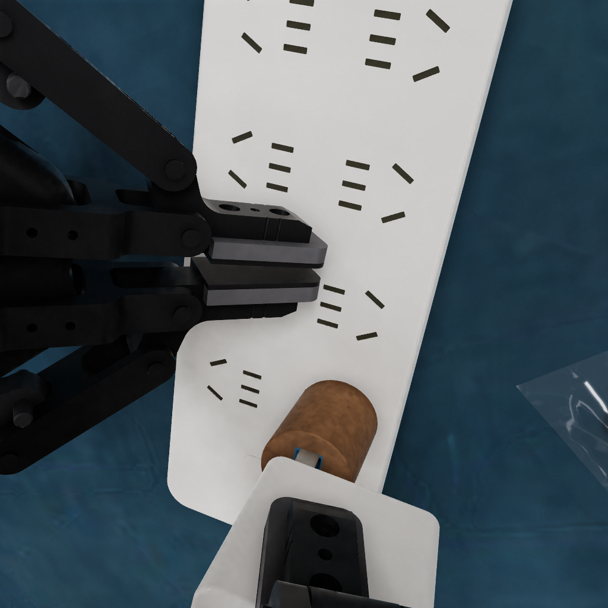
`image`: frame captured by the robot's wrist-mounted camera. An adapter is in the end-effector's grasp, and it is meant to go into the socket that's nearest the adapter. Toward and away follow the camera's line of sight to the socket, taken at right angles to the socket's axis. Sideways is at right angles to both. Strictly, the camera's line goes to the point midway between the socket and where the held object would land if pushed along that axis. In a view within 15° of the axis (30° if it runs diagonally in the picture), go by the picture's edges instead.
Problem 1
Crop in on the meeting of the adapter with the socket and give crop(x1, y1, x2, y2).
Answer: crop(240, 410, 370, 540)
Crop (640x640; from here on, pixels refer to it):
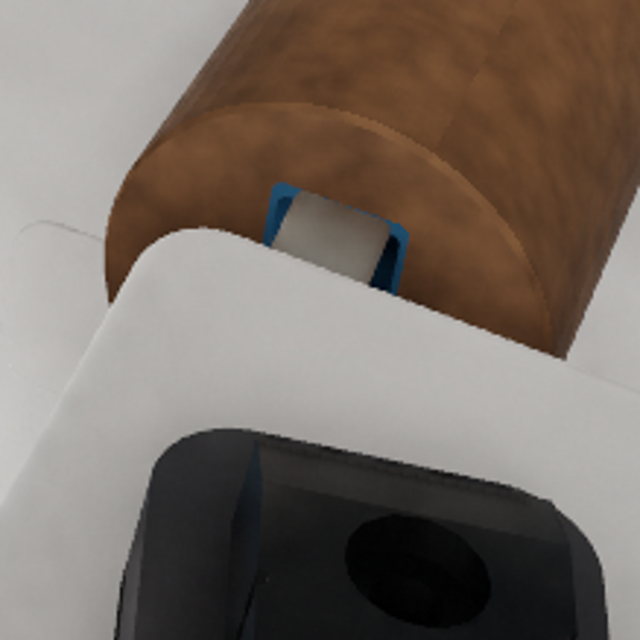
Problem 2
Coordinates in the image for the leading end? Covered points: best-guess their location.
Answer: (319, 292)
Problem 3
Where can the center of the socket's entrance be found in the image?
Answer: (319, 316)
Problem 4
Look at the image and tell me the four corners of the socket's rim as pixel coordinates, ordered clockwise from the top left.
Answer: (278, 193), (401, 237), (360, 435), (241, 391)
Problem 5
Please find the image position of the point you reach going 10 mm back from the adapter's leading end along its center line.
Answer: (277, 387)
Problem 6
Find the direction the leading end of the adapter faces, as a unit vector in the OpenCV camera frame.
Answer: [0.26, -0.31, 0.91]
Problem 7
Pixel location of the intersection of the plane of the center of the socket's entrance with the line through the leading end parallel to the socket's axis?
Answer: (335, 263)
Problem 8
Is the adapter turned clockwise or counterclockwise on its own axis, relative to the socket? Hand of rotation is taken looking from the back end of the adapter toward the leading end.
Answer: Clockwise
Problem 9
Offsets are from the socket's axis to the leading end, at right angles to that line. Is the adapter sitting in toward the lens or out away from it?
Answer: in
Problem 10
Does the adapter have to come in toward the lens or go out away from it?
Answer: out
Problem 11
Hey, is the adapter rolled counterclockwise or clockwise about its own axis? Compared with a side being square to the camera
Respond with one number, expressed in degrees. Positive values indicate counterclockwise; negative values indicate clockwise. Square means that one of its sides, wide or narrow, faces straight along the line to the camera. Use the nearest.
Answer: 6
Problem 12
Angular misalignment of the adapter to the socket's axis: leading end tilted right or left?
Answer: Left
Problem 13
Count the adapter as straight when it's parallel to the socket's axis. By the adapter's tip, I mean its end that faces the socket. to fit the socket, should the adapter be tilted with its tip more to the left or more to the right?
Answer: right
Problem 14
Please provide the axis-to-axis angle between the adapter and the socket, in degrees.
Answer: 5
